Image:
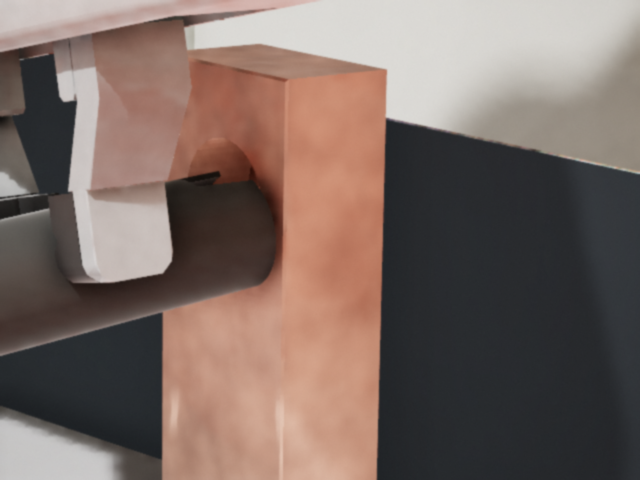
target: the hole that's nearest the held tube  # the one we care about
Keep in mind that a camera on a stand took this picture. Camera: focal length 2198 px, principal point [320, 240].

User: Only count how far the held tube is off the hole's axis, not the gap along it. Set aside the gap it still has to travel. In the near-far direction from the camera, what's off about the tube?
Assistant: It's too near the camera.
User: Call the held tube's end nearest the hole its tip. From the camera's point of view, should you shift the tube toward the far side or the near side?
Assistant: The far side
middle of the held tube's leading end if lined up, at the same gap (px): [219, 203]
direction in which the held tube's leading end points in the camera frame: [0.77, -0.20, 0.60]
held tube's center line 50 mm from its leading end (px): [38, 278]
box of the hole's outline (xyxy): [186, 138, 262, 267]
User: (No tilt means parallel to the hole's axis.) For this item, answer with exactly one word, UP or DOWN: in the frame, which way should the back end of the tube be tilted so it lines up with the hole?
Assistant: UP
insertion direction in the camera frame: [0.79, -0.12, 0.60]
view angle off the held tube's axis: 55°
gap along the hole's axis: 0.12 cm
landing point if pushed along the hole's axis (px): [243, 227]
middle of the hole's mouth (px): [223, 202]
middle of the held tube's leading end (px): [238, 228]
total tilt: 5°
